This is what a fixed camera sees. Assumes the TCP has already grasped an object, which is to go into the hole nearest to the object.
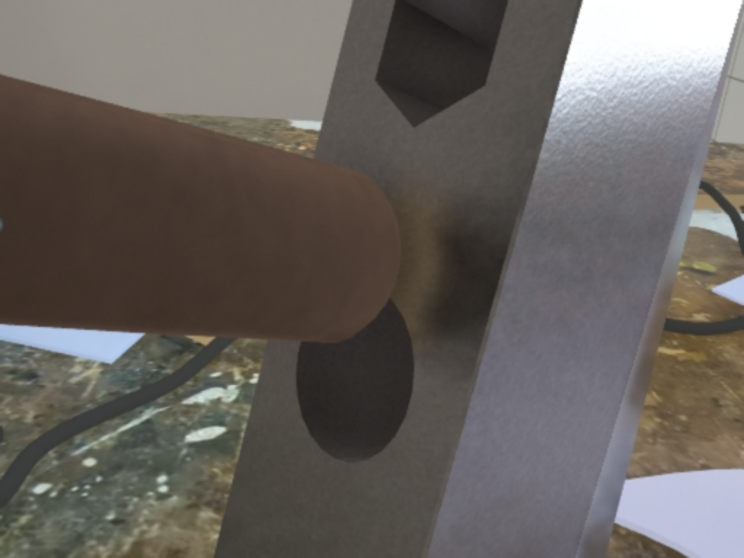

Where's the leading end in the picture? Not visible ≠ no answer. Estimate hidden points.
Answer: (348, 257)

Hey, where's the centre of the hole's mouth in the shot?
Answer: (349, 371)

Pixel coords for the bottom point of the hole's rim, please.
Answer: (338, 460)

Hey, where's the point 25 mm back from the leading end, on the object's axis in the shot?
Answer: (244, 241)

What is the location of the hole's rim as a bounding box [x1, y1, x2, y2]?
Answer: [295, 283, 414, 462]

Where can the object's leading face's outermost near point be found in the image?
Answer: (404, 259)

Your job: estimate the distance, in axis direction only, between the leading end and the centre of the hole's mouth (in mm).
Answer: 5

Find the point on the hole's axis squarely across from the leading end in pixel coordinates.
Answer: (331, 370)

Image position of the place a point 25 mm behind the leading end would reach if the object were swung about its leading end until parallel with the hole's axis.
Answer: (244, 237)

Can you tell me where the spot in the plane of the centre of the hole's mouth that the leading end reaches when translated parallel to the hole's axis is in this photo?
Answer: (366, 261)

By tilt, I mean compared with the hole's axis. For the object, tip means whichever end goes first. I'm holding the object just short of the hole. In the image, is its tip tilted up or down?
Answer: Up

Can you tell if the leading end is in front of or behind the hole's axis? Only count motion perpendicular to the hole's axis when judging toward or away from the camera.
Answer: in front

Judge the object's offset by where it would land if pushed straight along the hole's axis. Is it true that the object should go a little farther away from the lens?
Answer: Yes
